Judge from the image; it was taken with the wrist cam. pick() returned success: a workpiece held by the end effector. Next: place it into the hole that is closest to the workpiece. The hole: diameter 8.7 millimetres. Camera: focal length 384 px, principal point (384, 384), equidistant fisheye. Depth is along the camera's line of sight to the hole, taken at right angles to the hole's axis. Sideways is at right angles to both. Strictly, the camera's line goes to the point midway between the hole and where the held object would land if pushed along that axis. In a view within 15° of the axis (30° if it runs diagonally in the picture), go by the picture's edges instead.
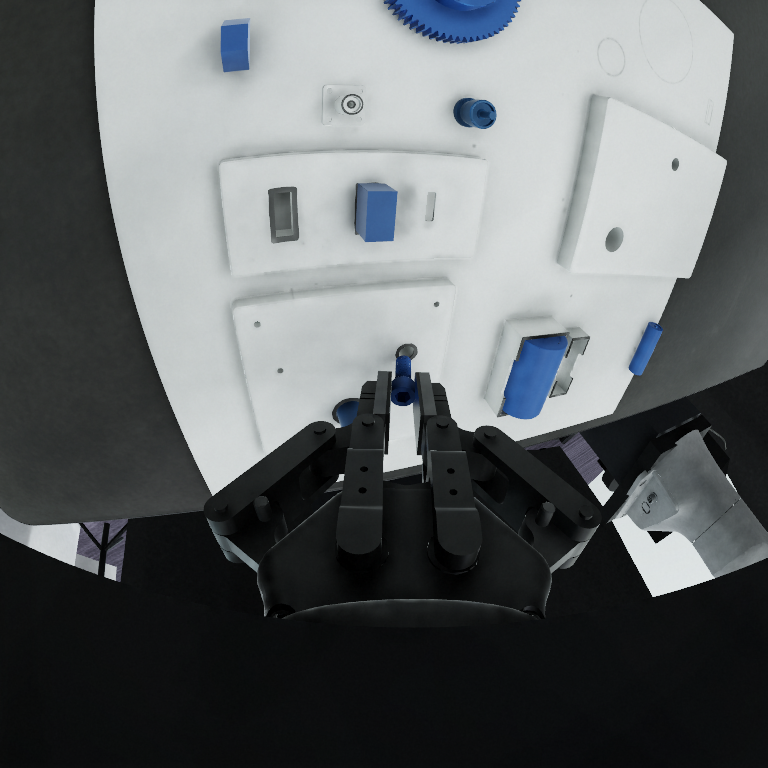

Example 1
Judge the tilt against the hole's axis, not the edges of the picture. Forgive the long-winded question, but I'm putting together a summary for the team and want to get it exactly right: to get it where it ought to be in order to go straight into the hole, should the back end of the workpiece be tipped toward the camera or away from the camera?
Away
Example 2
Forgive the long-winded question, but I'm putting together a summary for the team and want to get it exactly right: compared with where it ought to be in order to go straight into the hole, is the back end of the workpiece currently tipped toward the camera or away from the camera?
Toward
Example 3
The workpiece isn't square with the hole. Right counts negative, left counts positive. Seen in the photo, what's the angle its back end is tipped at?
18°
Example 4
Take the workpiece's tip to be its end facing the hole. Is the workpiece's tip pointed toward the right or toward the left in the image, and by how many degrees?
Toward the right, 18°
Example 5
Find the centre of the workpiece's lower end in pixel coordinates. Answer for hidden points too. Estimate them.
(403, 360)
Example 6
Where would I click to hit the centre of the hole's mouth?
(406, 352)
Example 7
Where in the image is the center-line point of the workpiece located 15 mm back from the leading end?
(402, 378)
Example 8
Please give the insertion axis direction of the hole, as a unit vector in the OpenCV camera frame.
[-0.29, -0.63, 0.72]
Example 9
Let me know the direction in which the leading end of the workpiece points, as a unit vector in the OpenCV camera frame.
[0.05, -0.65, 0.76]
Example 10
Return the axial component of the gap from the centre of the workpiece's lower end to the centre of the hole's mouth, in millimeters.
6
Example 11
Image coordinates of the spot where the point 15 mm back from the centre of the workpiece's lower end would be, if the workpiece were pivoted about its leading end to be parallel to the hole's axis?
(412, 378)
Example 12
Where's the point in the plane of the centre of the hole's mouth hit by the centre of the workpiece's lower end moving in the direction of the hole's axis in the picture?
(400, 354)
